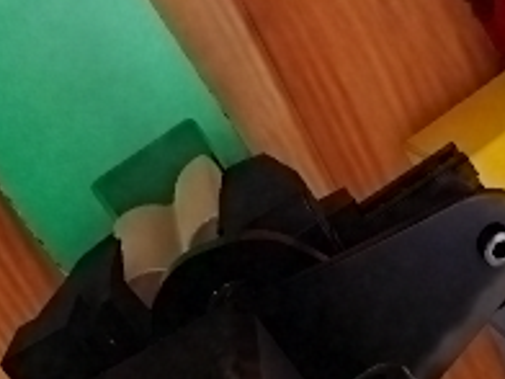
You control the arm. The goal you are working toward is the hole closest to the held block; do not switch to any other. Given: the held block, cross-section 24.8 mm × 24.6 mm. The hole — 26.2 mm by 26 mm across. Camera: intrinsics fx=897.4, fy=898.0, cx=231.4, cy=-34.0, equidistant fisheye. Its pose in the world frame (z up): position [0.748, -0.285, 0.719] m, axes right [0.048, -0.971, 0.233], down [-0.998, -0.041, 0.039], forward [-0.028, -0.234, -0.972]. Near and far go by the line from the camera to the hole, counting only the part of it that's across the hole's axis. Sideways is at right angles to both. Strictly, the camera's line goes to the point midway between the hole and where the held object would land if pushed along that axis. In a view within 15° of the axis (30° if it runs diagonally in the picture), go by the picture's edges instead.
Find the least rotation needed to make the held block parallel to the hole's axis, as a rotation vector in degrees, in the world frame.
[5, 11, 0]
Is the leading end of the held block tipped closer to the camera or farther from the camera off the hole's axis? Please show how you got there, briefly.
Leading end at (195, 226)
10 mm back along its center line: (201, 251)
If it were straight, that would be at (205, 242)
The difference has a component of 5.3 px farther from the camera
At about 4.7 px/mm, that's 5.3 / 4.7 = 1.1 mm
Its rear end leans asin(1.1 / 10) = 6° that way, so its leading end points closer to the camera
Final answer: closer
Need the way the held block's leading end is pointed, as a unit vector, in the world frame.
[0.19, -0.09, -0.98]
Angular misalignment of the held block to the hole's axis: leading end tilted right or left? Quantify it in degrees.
right, 10 deg
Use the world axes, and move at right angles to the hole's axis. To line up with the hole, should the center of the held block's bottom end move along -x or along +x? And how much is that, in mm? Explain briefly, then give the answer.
Move right ≈ -0.9 mm, along [0.53, -0.85, 0.00]
Move farther from the camera ≈ -5.8 mm, along [-0.85, -0.53, 0.00]
x: -0.9 × 0.53 + -5.8 × -0.85 = 4.5 mm
Final answer: +x, 4.5 mm
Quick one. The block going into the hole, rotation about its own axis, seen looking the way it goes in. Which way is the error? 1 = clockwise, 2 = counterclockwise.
2
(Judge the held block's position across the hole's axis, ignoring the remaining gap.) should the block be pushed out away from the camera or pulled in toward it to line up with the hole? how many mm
pulled in toward the camera, 5.8 mm
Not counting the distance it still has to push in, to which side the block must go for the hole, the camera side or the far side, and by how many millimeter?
To the camera side, 5.8 mm.
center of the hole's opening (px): (174, 199)
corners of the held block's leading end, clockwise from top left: (110, 222), (203, 150), (279, 229), (188, 297)
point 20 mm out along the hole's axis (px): (192, 230)
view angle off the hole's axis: 20 deg
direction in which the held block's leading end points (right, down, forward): [-0.14, -0.22, 0.97]
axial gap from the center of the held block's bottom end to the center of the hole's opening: 4.9 mm
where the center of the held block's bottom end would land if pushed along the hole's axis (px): (191, 219)
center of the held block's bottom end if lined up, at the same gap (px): (178, 206)
